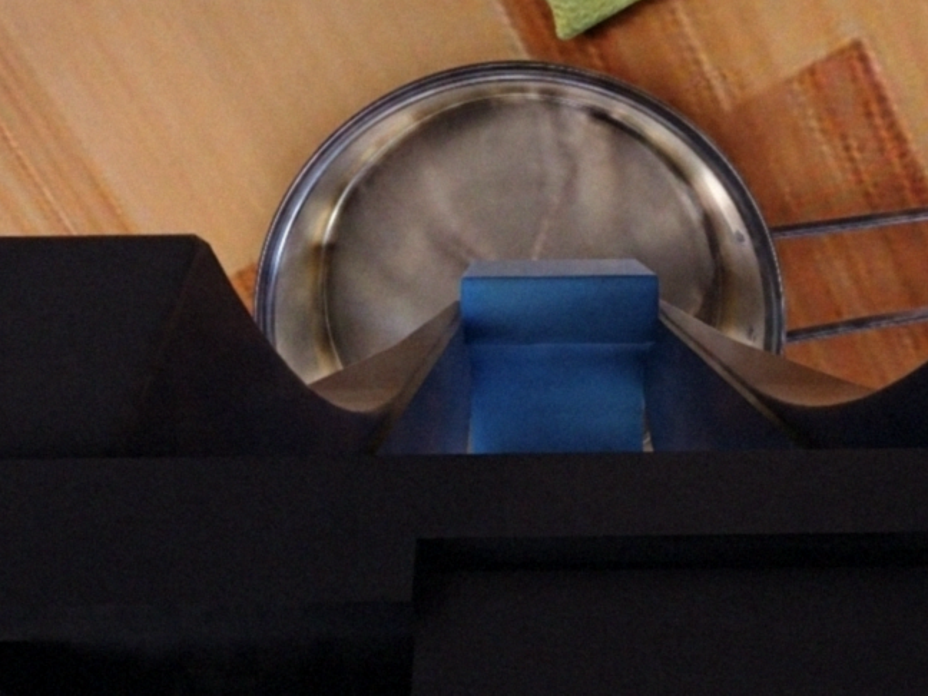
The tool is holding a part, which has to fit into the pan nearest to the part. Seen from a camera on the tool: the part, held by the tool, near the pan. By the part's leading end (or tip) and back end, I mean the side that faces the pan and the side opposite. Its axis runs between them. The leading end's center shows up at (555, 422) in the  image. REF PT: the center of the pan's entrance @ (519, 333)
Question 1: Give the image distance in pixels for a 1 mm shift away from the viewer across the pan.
5.2

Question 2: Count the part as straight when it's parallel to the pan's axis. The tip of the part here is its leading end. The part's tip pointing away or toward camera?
away

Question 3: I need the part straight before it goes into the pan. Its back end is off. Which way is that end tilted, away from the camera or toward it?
Toward the camera.

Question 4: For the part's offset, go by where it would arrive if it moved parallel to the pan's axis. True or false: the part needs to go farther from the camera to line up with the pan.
False

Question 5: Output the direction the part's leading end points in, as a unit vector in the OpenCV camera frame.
[0.00, -0.12, 0.99]

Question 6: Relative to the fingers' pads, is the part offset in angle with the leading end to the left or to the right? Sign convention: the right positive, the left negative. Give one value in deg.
0

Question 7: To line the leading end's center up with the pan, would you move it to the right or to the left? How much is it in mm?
6.7 mm left

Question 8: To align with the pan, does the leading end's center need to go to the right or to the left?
Left

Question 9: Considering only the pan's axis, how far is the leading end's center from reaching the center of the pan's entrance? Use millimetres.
5.3 mm

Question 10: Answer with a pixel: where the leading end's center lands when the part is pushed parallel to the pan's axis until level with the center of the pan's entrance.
(554, 412)

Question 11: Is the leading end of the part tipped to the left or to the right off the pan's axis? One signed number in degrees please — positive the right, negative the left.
-1

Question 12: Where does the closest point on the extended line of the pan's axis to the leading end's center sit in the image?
(518, 341)

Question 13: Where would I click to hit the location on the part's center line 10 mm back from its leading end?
(557, 437)

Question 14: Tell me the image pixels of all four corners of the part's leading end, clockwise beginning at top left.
(471, 260), (636, 258), (636, 577), (477, 579)

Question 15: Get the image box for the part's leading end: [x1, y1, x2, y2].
[471, 258, 636, 579]

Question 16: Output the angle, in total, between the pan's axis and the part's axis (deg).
6
